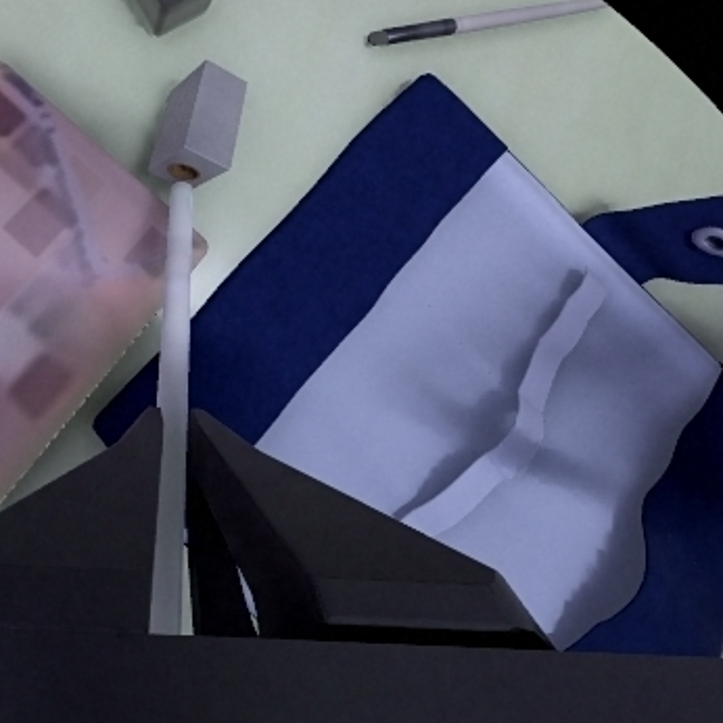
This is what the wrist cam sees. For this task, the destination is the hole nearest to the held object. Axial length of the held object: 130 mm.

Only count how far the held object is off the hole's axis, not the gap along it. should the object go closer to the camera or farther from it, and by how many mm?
closer to the camera, 3.5 mm
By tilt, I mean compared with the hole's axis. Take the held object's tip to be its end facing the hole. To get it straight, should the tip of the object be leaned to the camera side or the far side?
Lean it 13° to the camera side.
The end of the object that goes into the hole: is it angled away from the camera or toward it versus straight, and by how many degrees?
Away from the camera, 13°
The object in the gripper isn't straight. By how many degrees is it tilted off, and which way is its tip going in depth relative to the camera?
13°, tip away from the camera
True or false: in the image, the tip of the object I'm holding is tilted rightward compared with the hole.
False
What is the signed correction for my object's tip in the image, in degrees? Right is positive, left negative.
9°
